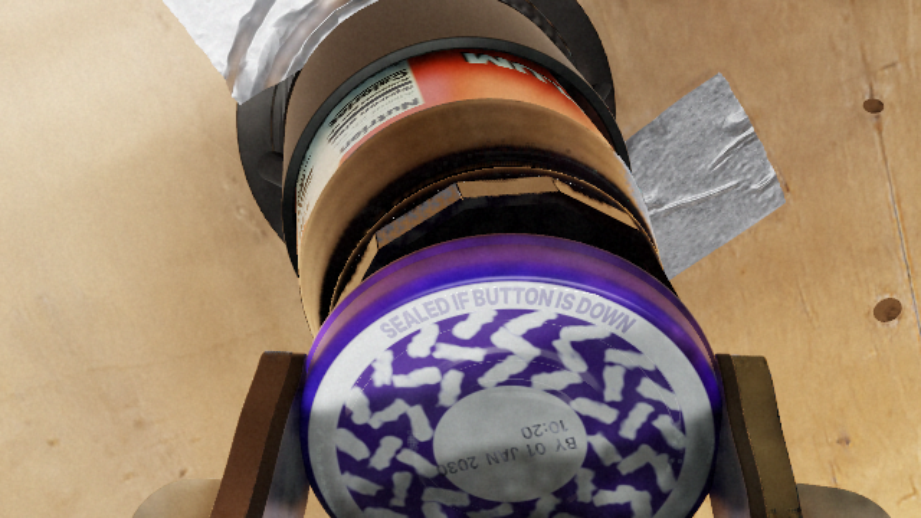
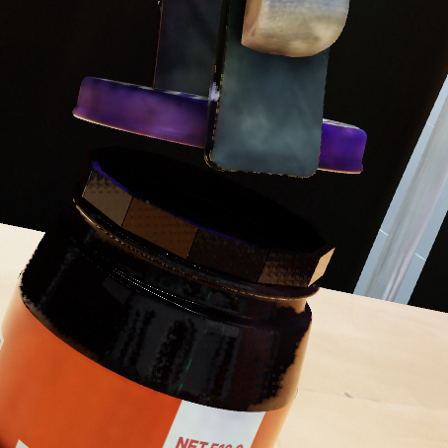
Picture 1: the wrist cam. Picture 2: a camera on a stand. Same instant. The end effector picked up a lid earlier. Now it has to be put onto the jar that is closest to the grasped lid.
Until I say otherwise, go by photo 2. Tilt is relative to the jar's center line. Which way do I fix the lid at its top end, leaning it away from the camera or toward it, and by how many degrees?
Toward the camera, 7°
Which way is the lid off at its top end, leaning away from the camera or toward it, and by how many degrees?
Away from the camera, 7°
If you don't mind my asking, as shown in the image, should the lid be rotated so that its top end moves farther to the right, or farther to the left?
Its top end should move 10° farther to the right.
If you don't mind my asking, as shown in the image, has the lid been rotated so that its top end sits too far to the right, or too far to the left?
Its top end sits 10° too far to the left.
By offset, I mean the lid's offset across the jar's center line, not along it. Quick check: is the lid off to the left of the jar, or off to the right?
It's off to the left.
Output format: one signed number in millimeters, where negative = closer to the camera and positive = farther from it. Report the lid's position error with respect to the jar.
1.6
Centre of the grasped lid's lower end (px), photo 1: (509, 412)
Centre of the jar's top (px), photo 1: (511, 356)
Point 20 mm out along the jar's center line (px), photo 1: (534, 418)
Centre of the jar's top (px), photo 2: (209, 196)
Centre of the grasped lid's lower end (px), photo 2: (213, 142)
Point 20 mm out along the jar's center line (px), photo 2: (240, 118)
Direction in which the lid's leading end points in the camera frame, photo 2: [-0.19, 0.98, 0.09]
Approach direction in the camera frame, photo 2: [-0.31, 0.92, 0.25]
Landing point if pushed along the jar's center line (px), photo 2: (194, 189)
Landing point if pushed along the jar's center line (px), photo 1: (496, 374)
